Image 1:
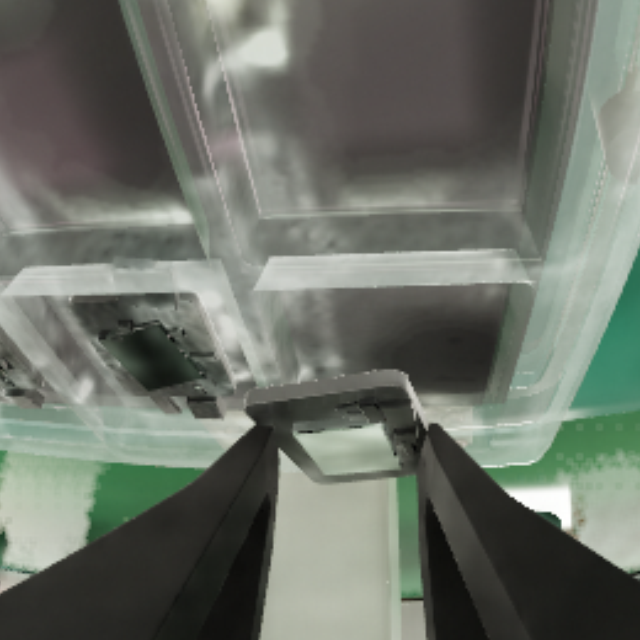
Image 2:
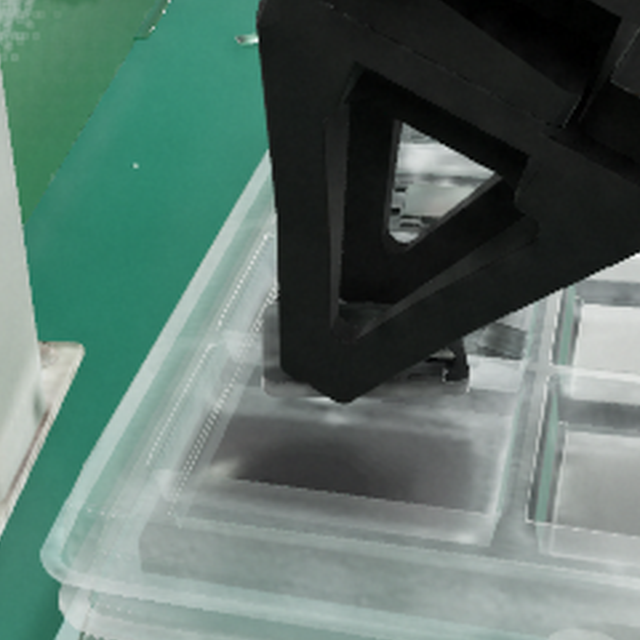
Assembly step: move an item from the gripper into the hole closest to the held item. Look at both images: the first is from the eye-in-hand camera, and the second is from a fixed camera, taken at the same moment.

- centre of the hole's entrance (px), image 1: (397, 388)
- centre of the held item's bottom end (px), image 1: (352, 428)
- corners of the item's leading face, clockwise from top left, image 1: (239, 389), (402, 365), (445, 457), (316, 472)
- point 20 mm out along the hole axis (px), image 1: (400, 481)
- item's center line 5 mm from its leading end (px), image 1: (352, 452)
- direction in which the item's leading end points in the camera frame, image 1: [0.03, -0.74, 0.67]
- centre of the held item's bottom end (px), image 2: (361, 355)
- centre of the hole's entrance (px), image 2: (343, 420)
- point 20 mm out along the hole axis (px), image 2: (345, 330)
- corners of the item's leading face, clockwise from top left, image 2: (262, 317), (453, 315), (471, 396), (262, 398)
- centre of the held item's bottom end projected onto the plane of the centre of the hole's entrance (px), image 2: (360, 396)
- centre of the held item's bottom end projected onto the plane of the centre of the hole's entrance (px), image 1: (353, 386)
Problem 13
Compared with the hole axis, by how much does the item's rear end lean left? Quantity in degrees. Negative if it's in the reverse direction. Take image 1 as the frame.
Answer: 0
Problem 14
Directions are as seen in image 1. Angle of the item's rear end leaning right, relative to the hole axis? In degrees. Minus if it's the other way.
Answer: 0
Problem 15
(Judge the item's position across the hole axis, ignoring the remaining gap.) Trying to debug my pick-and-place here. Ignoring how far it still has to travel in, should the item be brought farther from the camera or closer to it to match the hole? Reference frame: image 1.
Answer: Farther
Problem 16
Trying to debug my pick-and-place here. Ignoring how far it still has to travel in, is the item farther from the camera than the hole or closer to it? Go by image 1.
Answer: Closer
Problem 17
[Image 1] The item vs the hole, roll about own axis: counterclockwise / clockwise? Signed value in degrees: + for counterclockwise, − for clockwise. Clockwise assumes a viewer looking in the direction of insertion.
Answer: 14
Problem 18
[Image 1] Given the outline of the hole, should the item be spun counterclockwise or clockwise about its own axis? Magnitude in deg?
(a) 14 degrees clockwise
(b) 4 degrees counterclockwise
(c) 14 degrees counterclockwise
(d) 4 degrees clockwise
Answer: a
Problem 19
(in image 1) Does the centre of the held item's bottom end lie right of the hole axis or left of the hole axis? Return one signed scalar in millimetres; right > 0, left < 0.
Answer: -9
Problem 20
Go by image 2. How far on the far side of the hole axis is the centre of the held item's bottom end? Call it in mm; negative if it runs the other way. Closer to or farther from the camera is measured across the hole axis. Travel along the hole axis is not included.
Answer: 8
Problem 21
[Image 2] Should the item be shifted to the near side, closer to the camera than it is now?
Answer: Yes
